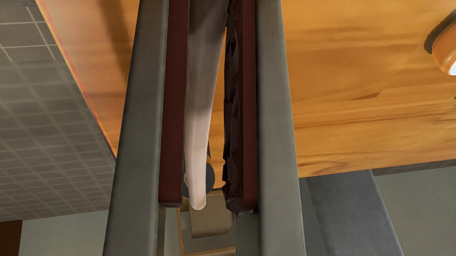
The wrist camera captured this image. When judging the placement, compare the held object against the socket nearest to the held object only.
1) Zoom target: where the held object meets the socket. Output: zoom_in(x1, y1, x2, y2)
zoom_in(150, 140, 260, 250)
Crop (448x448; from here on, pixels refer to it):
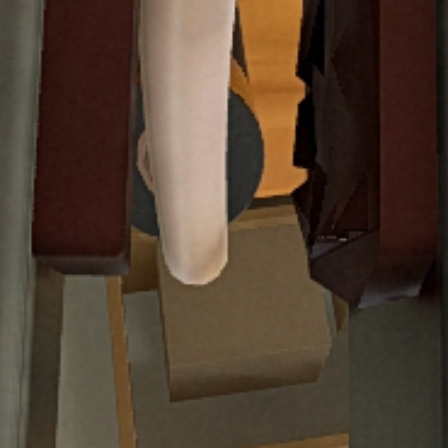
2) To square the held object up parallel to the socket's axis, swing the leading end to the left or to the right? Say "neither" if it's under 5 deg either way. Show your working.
Leading end at (195, 253)
50 mm back along its center line: (188, 130)
If it were straight, that would be at (194, 378)
The difference has a component of 6.3 px to the left
At about 9.76 px/mm, that's 6.3 / 9.76 = 0.6 mm
Its back end leans asin(0.6 / 50) = 1° that way, so its leading end points to the right
Answer: neither
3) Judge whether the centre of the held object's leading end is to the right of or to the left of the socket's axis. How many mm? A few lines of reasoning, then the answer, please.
Leading end at (195, 253), socket at (179, 157)
Gap along the axis ≈ 24.7 mm
Pushed straight in, it lands at (196, 212)
Its miss has a component of 16.2 px to the right
Scale that way ≈ 6.55 px/mm
Offset = 16.2 / 6.55 = 2.5 mm
Answer: 2.5 mm right
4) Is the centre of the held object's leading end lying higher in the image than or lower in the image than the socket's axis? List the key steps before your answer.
Leading end at (195, 253), socket at (179, 157)
Gap along the axis ≈ 24.7 mm
Pushed straight in, it lands at (196, 212)
Its miss has a component of 55.4 px toward the bottom of the picture
Scale that way ≈ 6.44 px/mm
Offset = 55.4 / 6.44 = 8.6 mm
Answer: Lower
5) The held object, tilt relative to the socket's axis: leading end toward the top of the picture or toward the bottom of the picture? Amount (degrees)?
29 deg down
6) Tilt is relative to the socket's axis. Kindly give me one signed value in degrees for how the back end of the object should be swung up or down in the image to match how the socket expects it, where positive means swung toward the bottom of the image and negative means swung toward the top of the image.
+29°
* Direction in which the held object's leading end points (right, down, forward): [-0.06, 0.45, 0.89]
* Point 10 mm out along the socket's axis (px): (178, 170)
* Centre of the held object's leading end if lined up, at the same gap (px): (177, 191)
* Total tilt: 29 deg
